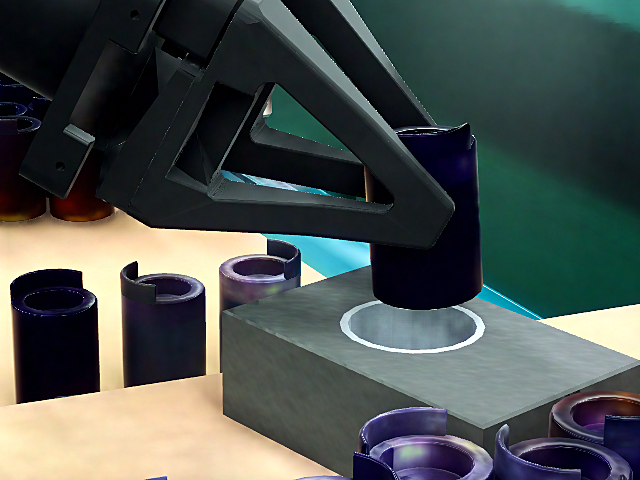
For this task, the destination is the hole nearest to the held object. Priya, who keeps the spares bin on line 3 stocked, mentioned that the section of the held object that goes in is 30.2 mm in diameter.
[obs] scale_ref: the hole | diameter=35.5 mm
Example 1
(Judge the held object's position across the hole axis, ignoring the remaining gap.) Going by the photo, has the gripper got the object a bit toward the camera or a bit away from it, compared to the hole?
A bit away from the camera, 1 mm.
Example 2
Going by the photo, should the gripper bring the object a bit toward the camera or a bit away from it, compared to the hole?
A bit toward the camera, 1 mm.
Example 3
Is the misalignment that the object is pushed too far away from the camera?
Yes
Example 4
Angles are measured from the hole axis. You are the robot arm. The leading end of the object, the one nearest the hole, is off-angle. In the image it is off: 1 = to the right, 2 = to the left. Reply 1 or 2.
1
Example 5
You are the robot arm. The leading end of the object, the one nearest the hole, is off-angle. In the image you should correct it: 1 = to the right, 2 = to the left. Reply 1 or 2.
2
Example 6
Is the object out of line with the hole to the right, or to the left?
right
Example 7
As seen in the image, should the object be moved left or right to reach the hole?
Left
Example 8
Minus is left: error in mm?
4 mm
